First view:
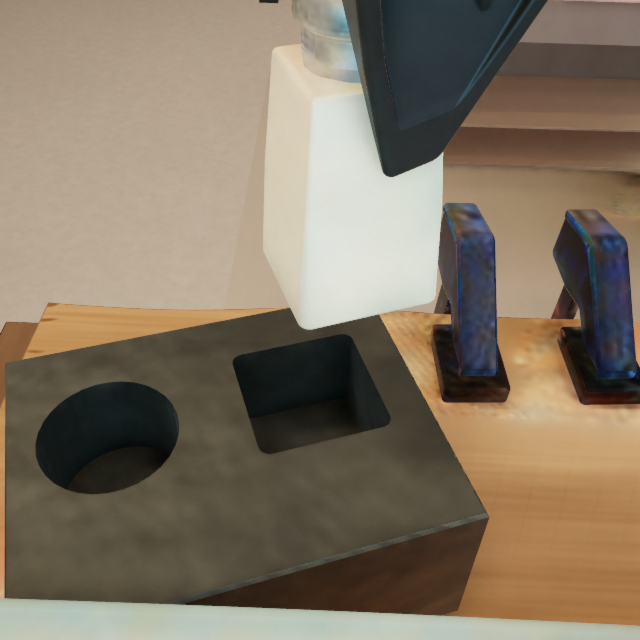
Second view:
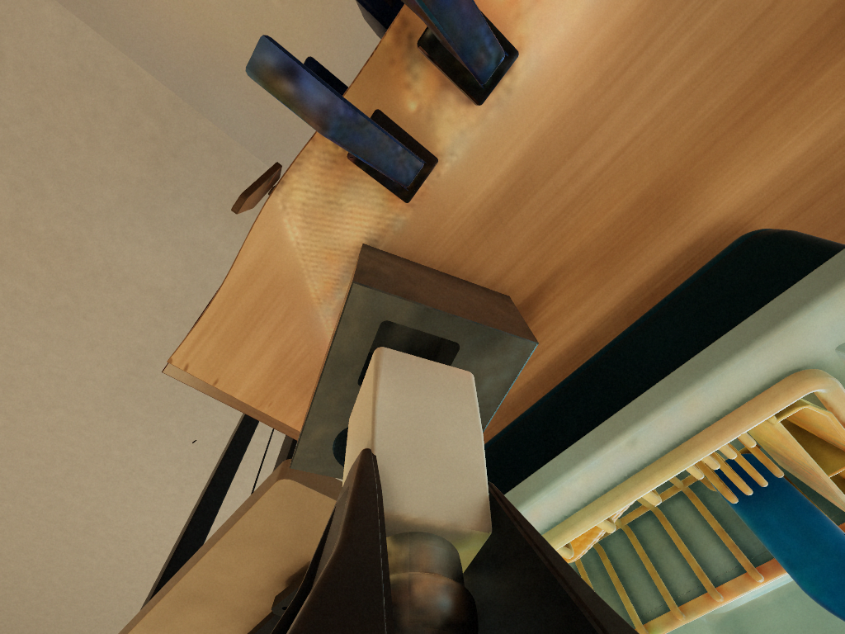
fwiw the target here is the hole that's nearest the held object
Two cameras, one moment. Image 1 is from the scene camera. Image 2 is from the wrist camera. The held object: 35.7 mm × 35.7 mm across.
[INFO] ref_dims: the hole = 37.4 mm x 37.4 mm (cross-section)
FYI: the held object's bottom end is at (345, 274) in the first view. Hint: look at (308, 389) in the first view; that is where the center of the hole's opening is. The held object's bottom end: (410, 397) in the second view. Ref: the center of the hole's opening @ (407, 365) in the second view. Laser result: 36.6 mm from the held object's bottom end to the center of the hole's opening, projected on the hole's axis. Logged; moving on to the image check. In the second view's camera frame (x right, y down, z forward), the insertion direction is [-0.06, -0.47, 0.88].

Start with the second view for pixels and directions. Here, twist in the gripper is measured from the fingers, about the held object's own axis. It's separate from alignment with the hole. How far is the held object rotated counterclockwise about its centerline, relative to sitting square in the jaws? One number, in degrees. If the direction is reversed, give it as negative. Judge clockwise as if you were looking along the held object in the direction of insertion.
2
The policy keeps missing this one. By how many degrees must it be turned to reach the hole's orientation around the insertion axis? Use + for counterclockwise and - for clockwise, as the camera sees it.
-2°
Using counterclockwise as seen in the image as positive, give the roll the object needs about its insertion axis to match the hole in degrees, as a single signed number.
-2
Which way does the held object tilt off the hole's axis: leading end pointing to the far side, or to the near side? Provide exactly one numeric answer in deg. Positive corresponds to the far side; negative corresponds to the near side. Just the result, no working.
0
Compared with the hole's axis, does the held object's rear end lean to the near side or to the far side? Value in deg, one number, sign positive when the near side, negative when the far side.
0
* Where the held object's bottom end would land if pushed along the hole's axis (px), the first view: (340, 370)
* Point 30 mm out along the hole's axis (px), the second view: (409, 410)
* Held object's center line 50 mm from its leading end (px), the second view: (411, 535)
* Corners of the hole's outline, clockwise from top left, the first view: (230, 356), (349, 332), (394, 424), (260, 456)
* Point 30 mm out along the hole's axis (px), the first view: (310, 311)
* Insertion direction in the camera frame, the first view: [-0.02, 0.73, 0.69]
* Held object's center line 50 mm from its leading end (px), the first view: (353, 88)
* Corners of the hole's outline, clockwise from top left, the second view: (382, 318), (462, 344), (430, 405), (355, 385)
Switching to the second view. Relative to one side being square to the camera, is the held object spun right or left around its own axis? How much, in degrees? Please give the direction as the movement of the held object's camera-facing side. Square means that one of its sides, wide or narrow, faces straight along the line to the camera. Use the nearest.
Right, 20°
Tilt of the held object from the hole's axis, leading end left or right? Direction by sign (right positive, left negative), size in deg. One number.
1
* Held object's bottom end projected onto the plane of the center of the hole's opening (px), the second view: (407, 343)
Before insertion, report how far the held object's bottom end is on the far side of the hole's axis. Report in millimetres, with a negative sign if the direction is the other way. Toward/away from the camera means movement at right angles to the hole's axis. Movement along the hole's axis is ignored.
-11.7
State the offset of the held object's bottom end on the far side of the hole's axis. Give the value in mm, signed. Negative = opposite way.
-11.7
